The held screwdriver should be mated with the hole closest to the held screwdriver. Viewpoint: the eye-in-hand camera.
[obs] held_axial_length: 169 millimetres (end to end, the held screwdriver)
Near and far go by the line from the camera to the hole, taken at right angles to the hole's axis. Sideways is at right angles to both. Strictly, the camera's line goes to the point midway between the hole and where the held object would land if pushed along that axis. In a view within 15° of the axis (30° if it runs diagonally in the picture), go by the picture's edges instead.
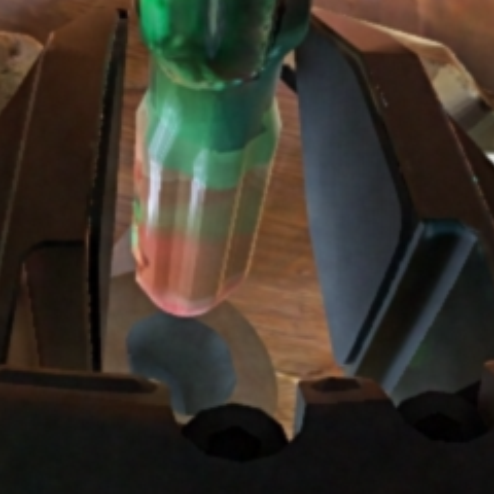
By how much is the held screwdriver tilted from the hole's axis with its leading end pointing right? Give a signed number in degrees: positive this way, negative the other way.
18

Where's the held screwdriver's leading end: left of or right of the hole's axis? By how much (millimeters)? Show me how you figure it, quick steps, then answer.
Leading end at (186, 286), hole at (182, 361)
Gap along the axis ≈ 20.6 mm
Pushed straight in, it lands at (139, 335)
Its miss has a component of 48.5 px left
Scale that way ≈ 4.51 px/mm
Offset = 48.5 / 4.51 = 10.8 mm
Final answer: Left, 10.8 mm

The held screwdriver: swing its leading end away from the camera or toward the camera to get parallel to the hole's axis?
Toward

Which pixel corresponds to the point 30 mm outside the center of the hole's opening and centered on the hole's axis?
(258, 289)

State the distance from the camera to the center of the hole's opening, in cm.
16.8 cm

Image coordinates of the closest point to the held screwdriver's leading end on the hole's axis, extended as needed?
(232, 314)

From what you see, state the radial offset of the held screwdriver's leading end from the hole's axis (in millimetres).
11.2 mm
